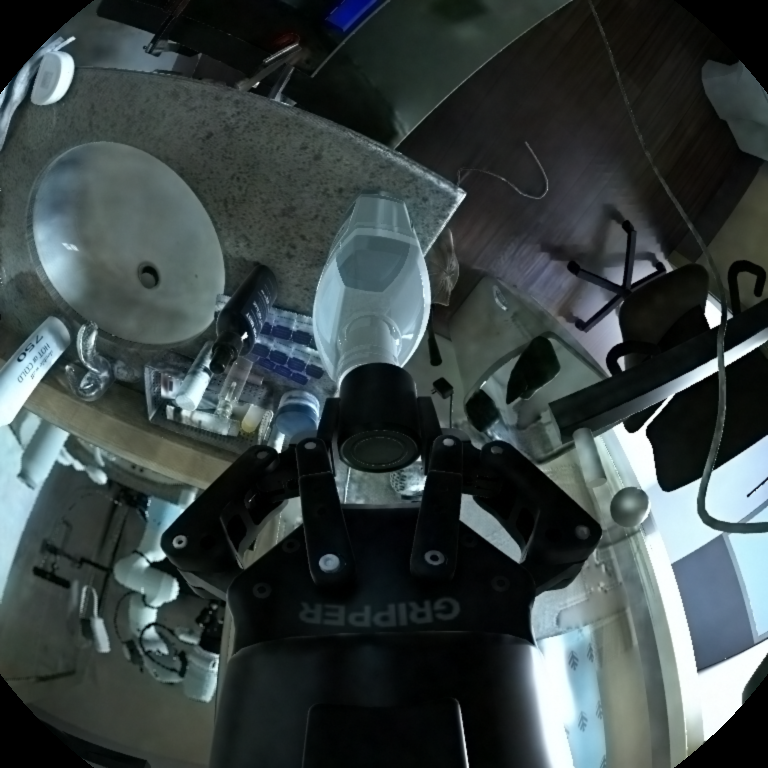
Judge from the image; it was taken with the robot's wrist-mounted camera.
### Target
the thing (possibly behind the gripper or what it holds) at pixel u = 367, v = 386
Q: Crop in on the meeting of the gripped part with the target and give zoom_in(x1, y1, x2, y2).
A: zoom_in(310, 320, 460, 470)
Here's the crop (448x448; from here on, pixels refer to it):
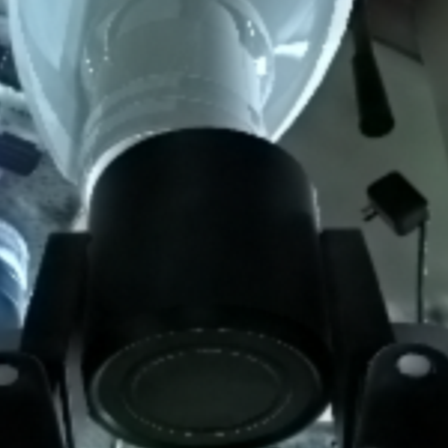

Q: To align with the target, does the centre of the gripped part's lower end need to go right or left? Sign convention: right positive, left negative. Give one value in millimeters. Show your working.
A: Leading end at [202, 209], target at [173, 197]
Gap along the axis ≈ 1.6 mm
Pushed straight on, it lands at [202, 203]
Its miss has a component of 29.8 px right
Scale that way ≈ 5.45 px/mm
Offset = 29.8 / 5.45 = 5.5 mm
So: -5.5

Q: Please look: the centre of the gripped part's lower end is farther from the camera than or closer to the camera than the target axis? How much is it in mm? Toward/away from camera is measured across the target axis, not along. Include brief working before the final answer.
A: Leading end at [202, 209], target at [173, 197]
Gap along the axis ≈ 1.6 mm
Pushed straight on, it lands at [202, 203]
Its miss has a component of 5.6 px farther from the camera
Scale that way ≈ 3.92 px/mm
Offset = 5.6 / 3.92 = 1.4 mm
So: Farther, 1.4 mm

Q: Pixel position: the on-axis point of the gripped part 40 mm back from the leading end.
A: [206, 393]

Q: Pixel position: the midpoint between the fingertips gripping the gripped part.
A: [204, 274]

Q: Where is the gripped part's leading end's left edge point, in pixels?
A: [89, 209]

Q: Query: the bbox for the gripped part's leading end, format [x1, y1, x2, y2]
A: [89, 125, 315, 281]

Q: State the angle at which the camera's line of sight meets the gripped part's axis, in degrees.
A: 46 deg

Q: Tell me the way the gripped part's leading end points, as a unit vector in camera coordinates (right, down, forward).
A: [-0.02, -0.71, 0.71]

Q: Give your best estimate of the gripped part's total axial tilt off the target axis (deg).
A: 2 deg
